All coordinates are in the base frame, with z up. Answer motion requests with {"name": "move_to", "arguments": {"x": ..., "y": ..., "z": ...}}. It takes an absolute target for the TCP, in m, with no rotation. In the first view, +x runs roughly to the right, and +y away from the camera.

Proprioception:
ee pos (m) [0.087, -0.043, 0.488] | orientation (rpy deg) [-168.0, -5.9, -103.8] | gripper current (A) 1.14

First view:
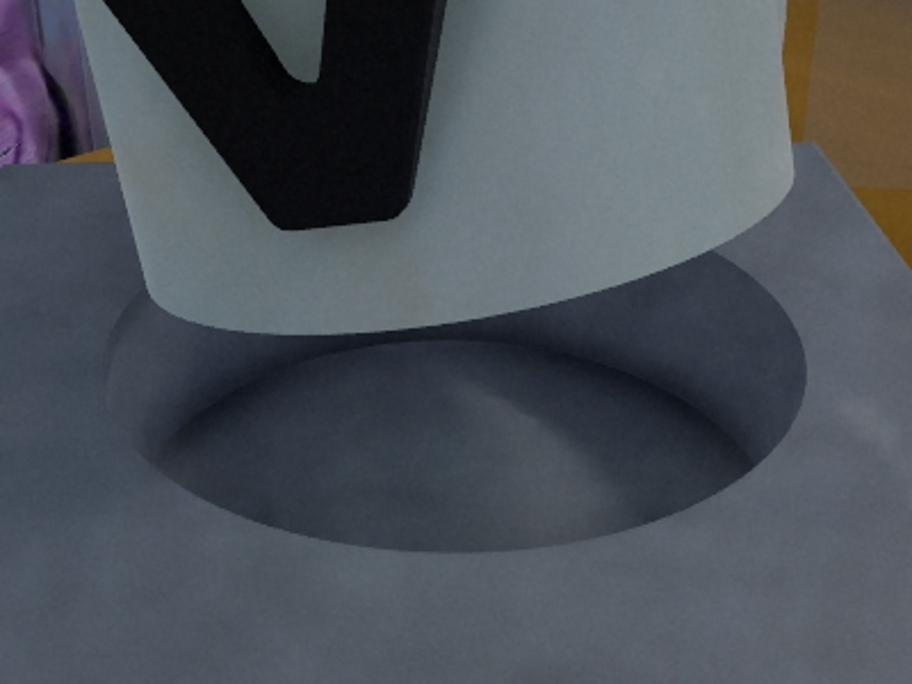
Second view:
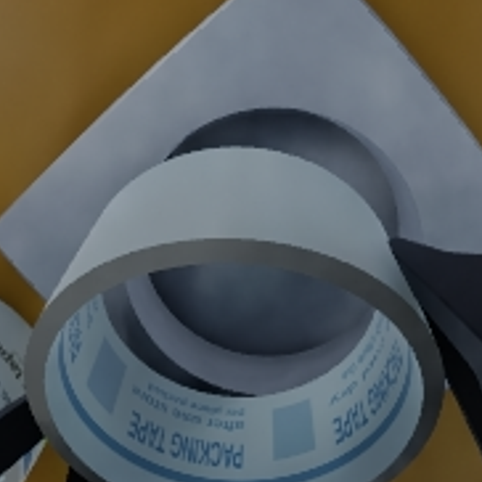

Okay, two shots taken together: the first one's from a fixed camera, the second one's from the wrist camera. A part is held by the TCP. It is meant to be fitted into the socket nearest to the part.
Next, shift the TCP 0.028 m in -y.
{"name": "move_to", "arguments": {"x": 0.087, "y": -0.071, "z": 0.488}}
